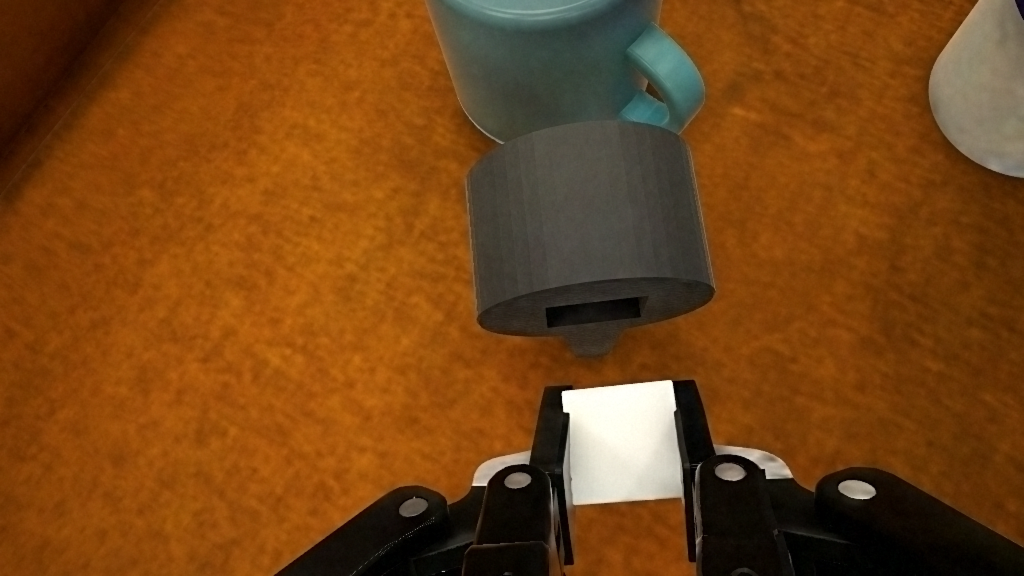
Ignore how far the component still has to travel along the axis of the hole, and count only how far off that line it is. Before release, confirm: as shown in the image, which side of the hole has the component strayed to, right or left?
Right

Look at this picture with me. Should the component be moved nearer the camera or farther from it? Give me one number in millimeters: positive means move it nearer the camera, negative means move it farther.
-2.9 mm

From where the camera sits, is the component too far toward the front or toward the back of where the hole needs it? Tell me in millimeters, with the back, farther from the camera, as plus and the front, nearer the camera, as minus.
-2.9 mm

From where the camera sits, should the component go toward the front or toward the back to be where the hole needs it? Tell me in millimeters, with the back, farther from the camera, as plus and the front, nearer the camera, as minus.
+2.9 mm
